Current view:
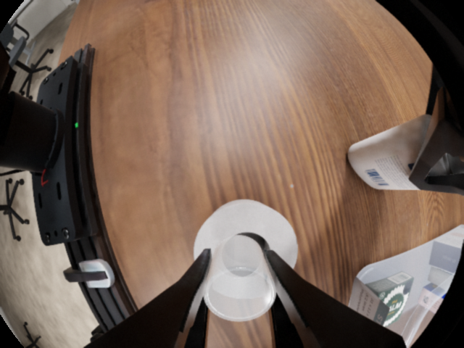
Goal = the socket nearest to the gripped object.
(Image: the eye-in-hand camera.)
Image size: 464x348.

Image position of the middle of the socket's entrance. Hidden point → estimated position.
[246, 255]

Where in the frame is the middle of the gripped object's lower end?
[238, 257]

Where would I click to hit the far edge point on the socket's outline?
[248, 276]

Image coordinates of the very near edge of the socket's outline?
[244, 232]

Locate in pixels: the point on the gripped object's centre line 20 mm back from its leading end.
[238, 273]

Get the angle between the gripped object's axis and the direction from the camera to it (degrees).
24.0

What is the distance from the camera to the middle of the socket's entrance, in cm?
12.0 cm

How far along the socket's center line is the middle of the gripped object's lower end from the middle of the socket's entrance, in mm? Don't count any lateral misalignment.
3.7 mm

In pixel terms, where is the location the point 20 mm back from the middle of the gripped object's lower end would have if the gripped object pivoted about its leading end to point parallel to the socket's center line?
[238, 271]

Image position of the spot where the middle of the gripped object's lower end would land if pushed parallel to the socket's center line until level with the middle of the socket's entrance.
[238, 255]

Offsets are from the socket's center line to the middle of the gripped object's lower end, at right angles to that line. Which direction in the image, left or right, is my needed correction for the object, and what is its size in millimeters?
Right, 5.1 mm

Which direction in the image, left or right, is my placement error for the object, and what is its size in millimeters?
Left, 5.1 mm

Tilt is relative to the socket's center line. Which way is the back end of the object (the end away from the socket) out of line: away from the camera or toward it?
Away from the camera

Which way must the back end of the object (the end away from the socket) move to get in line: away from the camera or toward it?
Toward it
